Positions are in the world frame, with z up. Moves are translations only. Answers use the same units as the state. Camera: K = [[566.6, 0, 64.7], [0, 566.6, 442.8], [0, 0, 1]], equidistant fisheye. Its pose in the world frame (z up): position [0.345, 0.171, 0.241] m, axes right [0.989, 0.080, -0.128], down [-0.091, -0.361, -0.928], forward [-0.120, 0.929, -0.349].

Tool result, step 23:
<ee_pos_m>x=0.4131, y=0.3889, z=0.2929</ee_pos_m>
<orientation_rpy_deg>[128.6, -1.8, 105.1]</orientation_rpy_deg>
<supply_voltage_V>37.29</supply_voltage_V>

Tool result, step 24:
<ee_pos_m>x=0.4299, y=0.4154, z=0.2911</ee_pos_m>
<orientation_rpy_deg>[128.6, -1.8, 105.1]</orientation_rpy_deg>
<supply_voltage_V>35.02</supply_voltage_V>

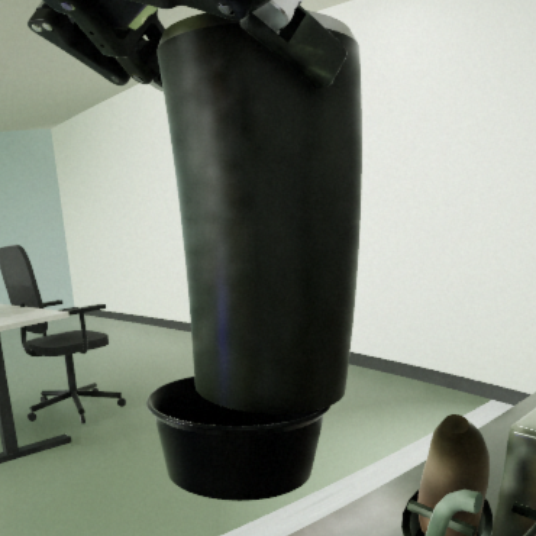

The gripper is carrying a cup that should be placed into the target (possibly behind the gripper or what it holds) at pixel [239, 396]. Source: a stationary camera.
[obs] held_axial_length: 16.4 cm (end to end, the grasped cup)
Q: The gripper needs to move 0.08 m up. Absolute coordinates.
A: x=0.4299, y=0.4154, z=0.3711

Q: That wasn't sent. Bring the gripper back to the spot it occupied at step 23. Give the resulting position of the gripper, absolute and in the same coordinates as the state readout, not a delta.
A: x=0.4131, y=0.3889, z=0.2929
